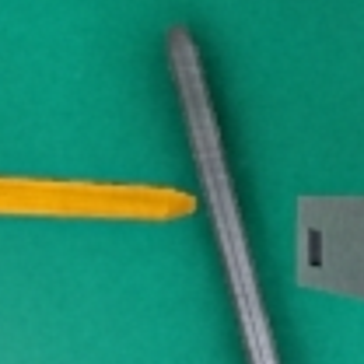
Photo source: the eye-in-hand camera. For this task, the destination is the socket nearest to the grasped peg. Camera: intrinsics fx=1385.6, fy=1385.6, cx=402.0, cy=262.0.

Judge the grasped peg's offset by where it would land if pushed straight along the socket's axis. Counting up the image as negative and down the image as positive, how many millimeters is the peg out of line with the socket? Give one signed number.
-7.0 mm
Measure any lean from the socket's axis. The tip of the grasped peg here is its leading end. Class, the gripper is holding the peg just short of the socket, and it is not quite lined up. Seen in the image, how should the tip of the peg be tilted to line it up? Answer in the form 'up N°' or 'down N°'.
up 2°
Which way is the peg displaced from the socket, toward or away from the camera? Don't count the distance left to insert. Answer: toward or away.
away
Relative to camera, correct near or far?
Near
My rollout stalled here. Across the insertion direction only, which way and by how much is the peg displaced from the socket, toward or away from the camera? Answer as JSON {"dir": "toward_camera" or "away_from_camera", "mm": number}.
{"dir": "away_from_camera", "mm": 4.9}
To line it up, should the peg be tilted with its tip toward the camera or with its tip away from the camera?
Tilt it 20° with its tip toward the camera.
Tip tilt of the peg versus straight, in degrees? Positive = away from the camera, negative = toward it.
+20°
